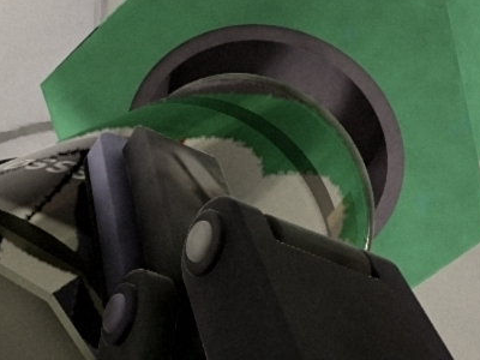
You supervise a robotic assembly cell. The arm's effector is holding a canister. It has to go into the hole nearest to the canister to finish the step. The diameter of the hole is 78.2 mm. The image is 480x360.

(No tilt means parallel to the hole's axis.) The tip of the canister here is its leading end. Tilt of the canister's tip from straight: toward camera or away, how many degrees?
Away, 8°
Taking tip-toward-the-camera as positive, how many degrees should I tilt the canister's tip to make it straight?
8 degrees
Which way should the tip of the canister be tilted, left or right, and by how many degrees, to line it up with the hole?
Left, 14 degrees
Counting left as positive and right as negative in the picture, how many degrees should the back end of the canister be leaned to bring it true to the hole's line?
-14°
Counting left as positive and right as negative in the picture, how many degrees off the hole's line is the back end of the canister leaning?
14°
